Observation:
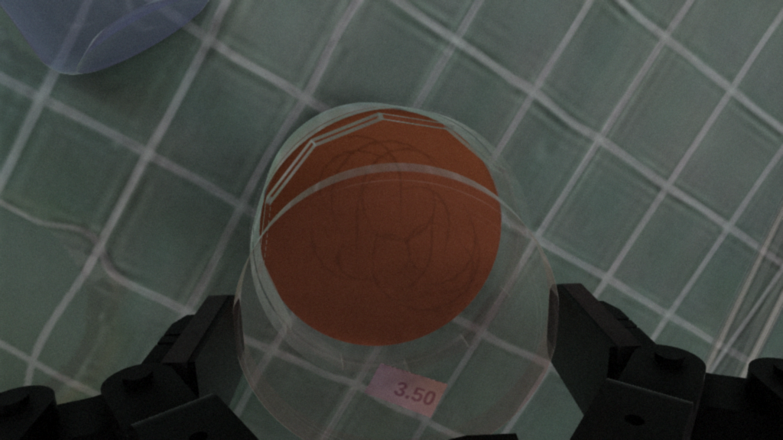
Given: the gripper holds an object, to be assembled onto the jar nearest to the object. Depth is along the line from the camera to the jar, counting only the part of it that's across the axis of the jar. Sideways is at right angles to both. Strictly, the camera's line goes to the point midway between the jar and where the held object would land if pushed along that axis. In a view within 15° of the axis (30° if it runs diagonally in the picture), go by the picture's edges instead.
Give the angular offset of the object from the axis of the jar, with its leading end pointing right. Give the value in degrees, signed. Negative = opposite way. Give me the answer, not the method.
9
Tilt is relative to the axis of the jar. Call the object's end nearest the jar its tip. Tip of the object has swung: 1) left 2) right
2
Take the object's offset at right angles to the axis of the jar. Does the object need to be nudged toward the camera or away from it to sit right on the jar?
Toward it
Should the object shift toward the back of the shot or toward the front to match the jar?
Toward the front
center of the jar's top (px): (396,253)
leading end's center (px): (396,313)
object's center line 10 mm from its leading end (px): (397,332)
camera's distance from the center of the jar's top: 15.1 cm
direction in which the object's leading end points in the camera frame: [-0.04, -0.31, 0.95]
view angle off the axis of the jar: 20°
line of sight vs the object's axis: 28°
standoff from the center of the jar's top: 7.1 mm
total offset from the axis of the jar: 14.8 mm
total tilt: 9°
